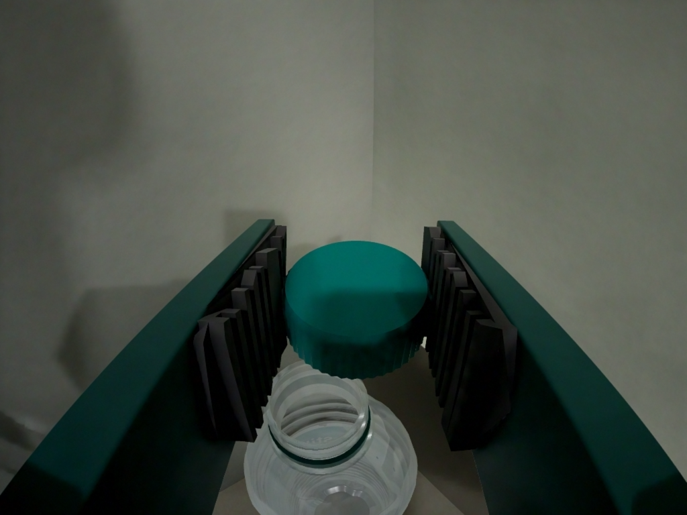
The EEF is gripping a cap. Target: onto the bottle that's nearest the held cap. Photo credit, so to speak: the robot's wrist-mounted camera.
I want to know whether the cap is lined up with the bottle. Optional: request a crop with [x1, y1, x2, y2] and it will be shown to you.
[220, 195, 540, 515]
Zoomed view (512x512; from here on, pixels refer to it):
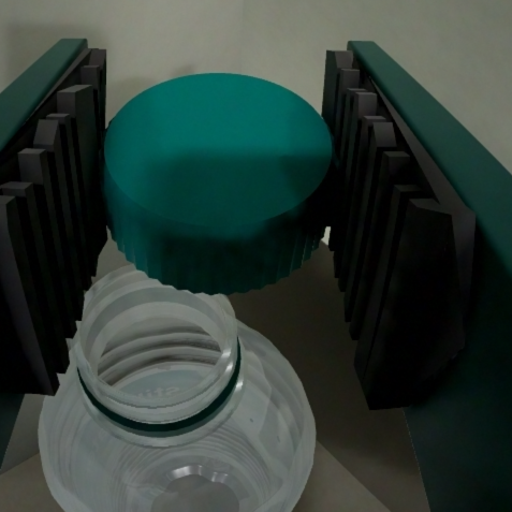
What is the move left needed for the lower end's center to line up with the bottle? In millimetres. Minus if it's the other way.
11.6
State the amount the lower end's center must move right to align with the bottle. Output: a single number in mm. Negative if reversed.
-11.6
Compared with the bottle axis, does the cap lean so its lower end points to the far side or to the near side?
near side
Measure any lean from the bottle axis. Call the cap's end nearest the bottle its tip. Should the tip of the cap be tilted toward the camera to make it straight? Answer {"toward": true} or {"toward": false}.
{"toward": false}
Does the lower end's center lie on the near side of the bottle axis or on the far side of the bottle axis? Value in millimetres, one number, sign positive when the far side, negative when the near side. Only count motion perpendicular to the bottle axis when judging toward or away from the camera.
8.3
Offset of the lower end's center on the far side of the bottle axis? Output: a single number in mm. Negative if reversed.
8.3
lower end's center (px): (217, 200)
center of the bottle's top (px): (152, 327)
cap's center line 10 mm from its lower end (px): (218, 149)
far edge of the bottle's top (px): (148, 257)
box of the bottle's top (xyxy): [69, 259, 237, 407]
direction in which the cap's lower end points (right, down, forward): [0.02, 0.79, 0.61]
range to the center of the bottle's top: 9.3 cm
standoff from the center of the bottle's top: 21.9 mm
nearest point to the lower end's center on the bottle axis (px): (137, 255)
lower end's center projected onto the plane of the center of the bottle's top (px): (217, 279)
